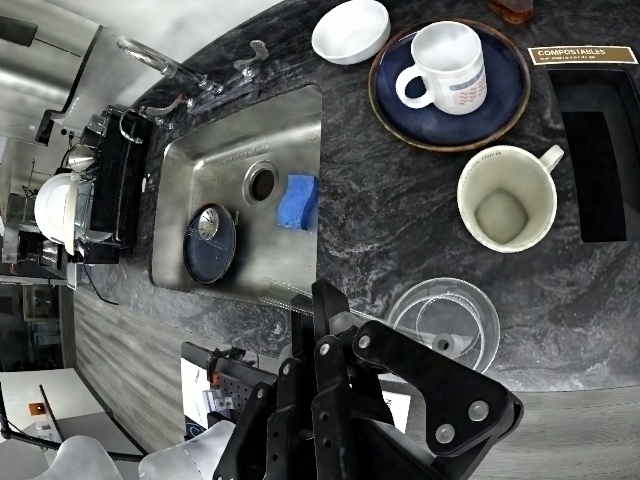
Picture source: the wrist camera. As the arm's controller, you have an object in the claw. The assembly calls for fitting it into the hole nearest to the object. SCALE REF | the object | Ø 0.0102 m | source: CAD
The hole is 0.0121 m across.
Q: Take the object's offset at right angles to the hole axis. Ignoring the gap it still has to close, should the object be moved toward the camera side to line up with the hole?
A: Yes
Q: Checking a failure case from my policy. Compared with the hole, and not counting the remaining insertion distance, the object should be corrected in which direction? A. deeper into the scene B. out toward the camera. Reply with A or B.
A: B
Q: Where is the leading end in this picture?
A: (429,340)
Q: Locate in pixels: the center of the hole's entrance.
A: (443,344)
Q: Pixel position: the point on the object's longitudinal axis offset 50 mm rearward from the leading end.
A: (410,335)
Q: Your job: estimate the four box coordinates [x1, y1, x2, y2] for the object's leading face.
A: [424, 335, 434, 345]
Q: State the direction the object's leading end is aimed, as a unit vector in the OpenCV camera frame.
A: [0.62, 0.37, 0.69]
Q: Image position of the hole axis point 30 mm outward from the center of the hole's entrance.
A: (435,341)
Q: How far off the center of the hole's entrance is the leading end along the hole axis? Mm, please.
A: Unclear at this size: probably 4 to 37 mm. A closer look would settle it.
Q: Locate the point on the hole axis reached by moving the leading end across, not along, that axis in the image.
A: (438,342)
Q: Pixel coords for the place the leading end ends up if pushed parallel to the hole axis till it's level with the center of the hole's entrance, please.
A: (434,343)
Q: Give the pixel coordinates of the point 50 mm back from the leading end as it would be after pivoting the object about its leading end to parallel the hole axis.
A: (412,333)
